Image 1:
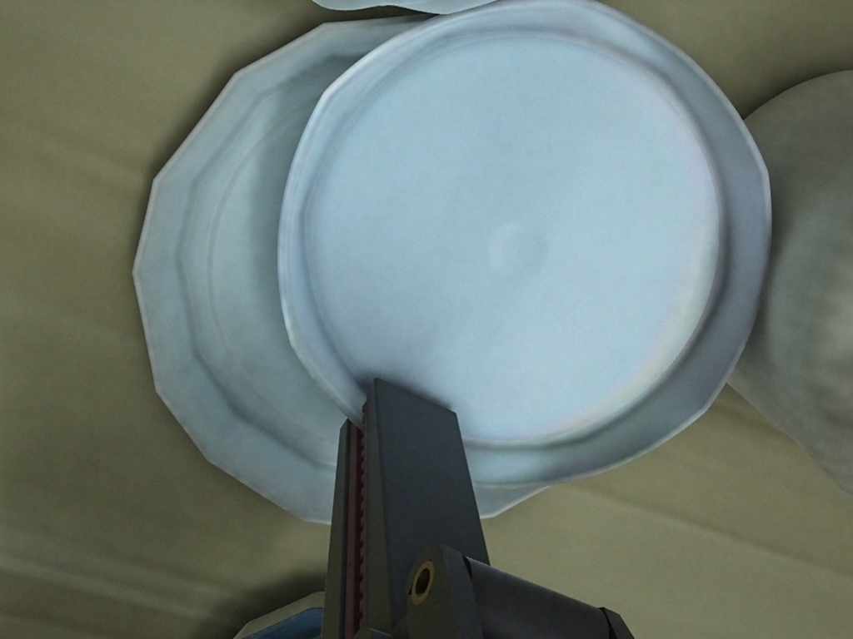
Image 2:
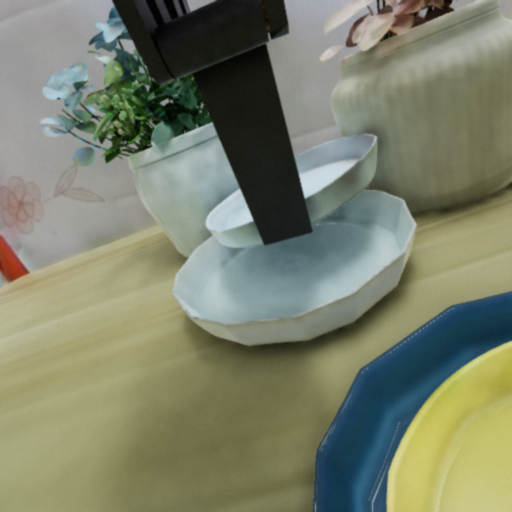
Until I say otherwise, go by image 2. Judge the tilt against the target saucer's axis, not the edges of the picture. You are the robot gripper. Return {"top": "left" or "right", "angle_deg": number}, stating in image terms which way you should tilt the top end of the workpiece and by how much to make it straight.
{"top": "right", "angle_deg": 8}

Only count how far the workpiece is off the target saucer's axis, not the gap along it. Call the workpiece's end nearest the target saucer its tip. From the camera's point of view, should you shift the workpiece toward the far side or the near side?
The near side

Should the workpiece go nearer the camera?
Yes

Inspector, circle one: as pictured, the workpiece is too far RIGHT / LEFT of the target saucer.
Right

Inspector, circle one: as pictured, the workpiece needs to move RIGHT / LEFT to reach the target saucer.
Left

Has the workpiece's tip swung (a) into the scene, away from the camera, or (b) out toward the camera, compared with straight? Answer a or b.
b
